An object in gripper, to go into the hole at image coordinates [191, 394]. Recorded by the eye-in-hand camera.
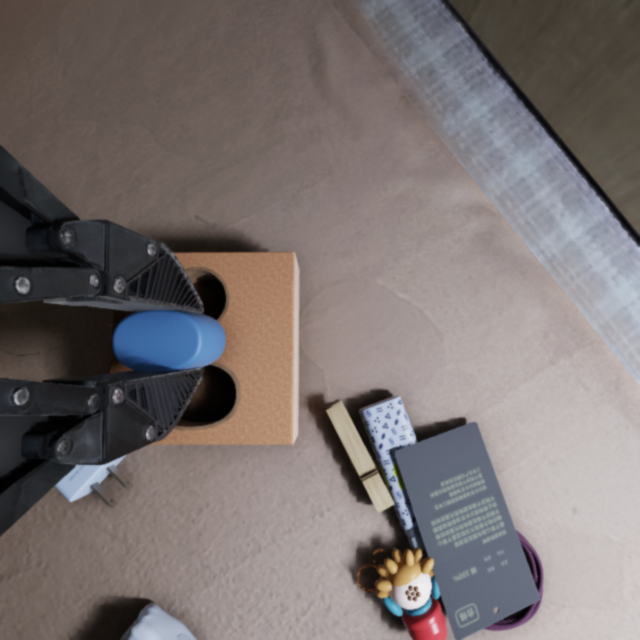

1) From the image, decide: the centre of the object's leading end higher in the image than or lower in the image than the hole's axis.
higher
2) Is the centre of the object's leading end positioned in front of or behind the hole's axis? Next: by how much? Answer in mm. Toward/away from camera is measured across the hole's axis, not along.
5 mm behind
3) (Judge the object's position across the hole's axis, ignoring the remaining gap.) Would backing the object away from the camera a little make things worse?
Yes
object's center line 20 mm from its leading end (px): (168, 340)
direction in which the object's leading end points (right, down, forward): [0.04, 0.05, 1.00]
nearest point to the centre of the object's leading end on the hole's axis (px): (188, 395)
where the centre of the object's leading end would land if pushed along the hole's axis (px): (188, 341)
